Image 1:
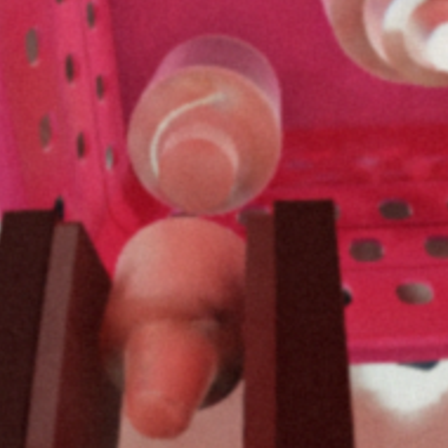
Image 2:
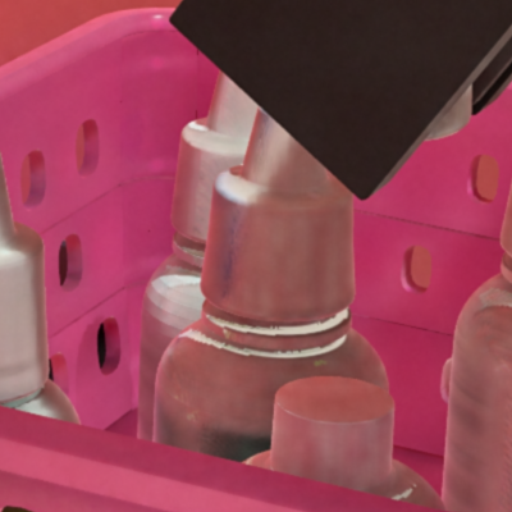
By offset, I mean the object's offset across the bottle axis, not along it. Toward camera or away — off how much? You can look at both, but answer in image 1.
1.6 mm away from the camera.

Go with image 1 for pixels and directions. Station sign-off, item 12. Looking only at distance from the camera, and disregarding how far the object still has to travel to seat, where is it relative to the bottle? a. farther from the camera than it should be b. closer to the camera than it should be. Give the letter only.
a

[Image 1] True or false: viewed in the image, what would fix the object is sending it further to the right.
False

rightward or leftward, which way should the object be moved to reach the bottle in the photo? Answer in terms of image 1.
leftward
